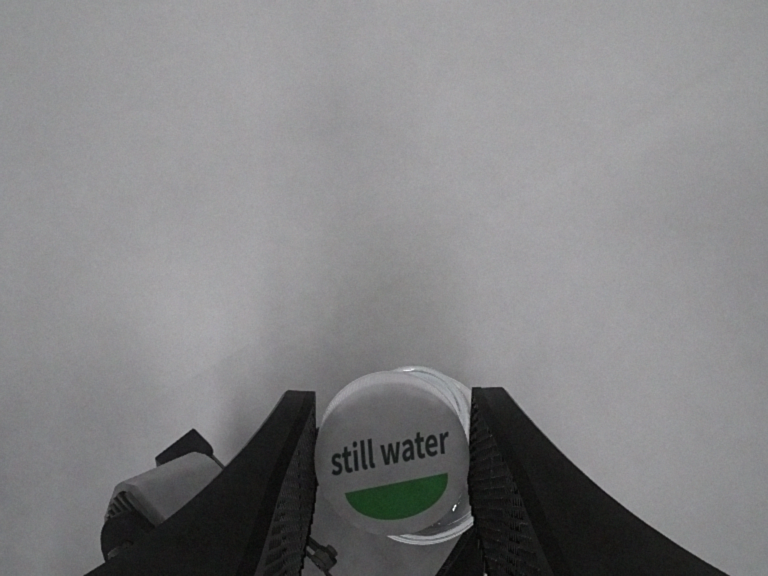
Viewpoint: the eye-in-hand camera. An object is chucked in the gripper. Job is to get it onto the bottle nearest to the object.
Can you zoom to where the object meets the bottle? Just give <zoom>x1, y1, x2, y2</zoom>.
<zoom>230, 266, 540, 576</zoom>
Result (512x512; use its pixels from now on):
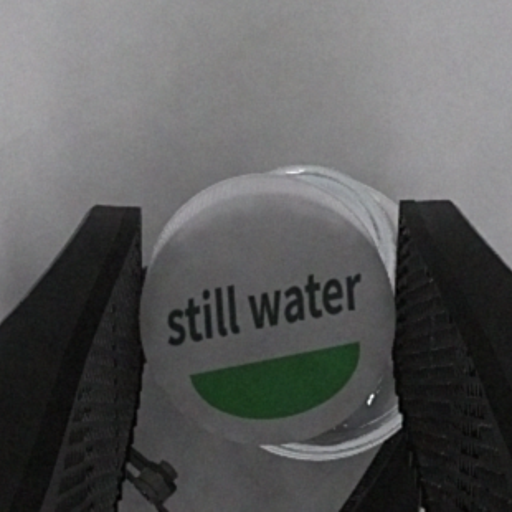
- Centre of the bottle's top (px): x=303, y=245
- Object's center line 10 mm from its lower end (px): x=267, y=317
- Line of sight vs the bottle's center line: 11 deg
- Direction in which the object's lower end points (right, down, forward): [-0.02, -0.04, 1.00]

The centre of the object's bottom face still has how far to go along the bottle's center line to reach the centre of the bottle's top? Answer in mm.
Can't tell exactly from nearly end-on: about 3 to 18 mm. A side view would help.
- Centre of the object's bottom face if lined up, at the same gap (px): x=300, y=223
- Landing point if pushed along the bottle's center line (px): x=272, y=307

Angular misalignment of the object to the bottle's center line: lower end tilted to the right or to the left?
Left

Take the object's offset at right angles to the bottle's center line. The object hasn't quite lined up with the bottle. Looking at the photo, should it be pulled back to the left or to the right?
It should be pulled back to the right.

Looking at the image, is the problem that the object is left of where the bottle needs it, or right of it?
It's left of it.

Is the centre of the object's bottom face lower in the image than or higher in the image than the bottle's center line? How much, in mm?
8.8 mm lower

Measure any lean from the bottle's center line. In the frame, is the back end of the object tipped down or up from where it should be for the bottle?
down

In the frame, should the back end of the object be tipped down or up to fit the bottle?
up
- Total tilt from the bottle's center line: 26 deg
